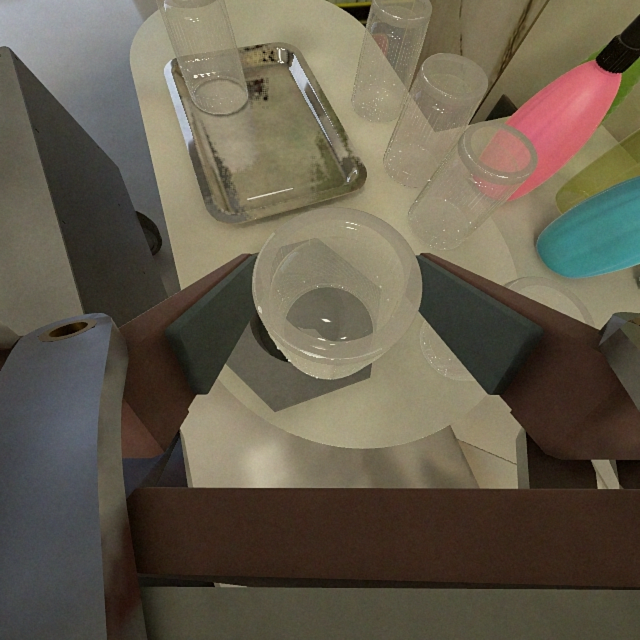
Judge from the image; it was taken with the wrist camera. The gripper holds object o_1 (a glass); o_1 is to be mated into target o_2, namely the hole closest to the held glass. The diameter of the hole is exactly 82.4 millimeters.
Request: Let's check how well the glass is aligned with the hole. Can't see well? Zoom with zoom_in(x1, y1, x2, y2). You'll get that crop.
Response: zoom_in(210, 180, 490, 460)
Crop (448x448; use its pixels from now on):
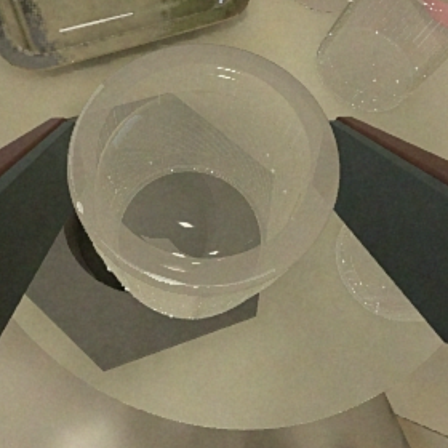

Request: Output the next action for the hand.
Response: Tilt the glass's top 3° right, pivoting on its bottom. Move the glass 25 mm left and 13 mm up in the image. Then push it straight in.

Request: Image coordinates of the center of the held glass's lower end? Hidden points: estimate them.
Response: [189, 237]

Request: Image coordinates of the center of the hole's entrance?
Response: [141, 215]

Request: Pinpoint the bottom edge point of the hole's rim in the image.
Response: [139, 293]

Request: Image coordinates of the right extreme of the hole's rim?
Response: [217, 216]

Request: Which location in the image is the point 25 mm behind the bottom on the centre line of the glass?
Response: [191, 224]

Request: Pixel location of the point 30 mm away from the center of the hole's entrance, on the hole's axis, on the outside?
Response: [138, 196]

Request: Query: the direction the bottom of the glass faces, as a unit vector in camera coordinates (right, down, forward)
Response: [0.00, 0.27, 0.96]

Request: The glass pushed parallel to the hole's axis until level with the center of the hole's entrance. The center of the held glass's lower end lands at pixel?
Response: [188, 239]

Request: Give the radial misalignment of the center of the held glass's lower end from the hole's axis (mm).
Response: 29
